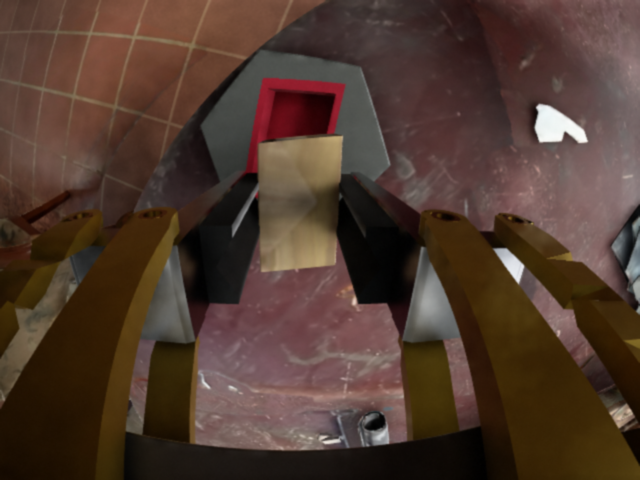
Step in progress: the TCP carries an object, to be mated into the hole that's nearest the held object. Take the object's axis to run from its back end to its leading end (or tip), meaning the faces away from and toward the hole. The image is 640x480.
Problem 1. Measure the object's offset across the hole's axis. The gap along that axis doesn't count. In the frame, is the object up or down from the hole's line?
It's down from the line in the frame.
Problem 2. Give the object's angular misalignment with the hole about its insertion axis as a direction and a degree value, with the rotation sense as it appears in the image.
anticlockwise 10 deg
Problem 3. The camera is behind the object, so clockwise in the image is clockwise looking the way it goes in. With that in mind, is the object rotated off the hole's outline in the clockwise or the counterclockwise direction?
It's rotated off in the counterclockwise direction.
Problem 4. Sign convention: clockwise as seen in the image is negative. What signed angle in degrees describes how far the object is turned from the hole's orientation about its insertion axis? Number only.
10
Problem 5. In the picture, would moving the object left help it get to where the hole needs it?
Yes
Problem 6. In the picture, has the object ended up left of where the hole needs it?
No
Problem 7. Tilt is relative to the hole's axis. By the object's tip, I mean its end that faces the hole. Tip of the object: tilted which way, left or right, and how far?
10° to the left
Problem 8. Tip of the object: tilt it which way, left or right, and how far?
10° to the right
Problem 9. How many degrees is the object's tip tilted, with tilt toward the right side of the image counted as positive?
-10°
